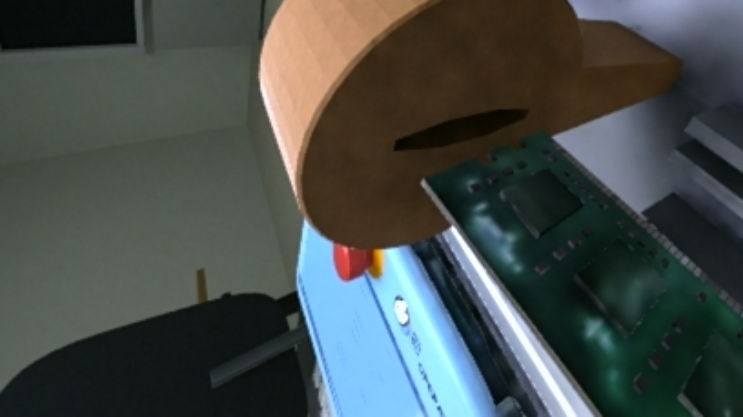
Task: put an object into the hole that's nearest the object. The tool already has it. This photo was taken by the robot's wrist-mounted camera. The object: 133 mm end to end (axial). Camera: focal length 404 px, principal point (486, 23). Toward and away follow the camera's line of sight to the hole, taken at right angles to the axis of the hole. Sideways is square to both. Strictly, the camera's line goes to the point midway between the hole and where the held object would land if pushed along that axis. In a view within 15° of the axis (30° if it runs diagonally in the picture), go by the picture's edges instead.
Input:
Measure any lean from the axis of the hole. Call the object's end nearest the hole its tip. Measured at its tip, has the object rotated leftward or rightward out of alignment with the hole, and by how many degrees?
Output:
Leftward, 3°
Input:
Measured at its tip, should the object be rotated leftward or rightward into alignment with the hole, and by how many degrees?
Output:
Rightward, 3°
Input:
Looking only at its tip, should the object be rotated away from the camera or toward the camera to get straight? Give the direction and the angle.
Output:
Away from the camera, 4°
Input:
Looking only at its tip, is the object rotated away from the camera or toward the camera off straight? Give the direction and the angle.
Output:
Toward the camera, 4°
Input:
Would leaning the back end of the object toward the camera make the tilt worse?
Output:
No
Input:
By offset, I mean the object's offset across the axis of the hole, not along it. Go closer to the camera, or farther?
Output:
Farther.
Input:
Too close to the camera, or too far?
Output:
Too close.
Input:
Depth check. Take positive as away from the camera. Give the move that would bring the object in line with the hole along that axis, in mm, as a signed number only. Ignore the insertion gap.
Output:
+3
